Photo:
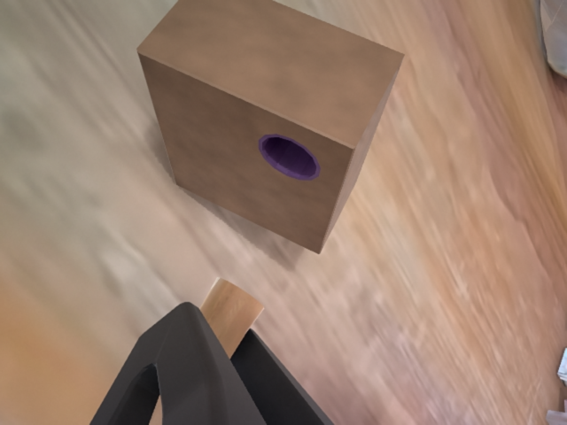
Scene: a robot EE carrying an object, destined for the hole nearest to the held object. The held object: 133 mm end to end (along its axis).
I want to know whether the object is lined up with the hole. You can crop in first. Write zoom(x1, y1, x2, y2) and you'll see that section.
zoom(190, 120, 440, 370)
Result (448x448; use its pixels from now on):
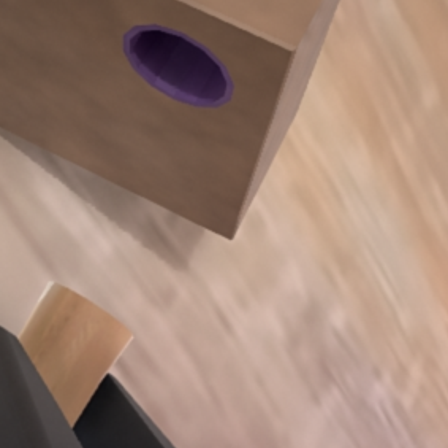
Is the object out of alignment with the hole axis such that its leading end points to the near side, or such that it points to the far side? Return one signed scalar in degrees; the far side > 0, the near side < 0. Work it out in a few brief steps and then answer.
Leading end at x=91, y=309
10 mm back along its center line: x=43, y=382
If it were straight, that would be at x=48, y=384
The difference has a component of 1.6 px to the far side
At about 1.34 px/mm, that's 1.6 / 1.34 = 1.2 mm
Its back end leans asin(1.2 / 10) = 7° that way, so its leading end points to the near side
=> -7
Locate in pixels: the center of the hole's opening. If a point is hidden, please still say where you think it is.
x=177, y=67
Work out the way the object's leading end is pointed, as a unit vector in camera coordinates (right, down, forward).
[0.53, -0.80, 0.29]
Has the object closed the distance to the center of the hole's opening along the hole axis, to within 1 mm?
No
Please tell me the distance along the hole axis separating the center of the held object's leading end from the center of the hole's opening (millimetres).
34.3 mm
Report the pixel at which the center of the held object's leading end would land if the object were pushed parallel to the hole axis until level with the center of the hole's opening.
x=215, y=89
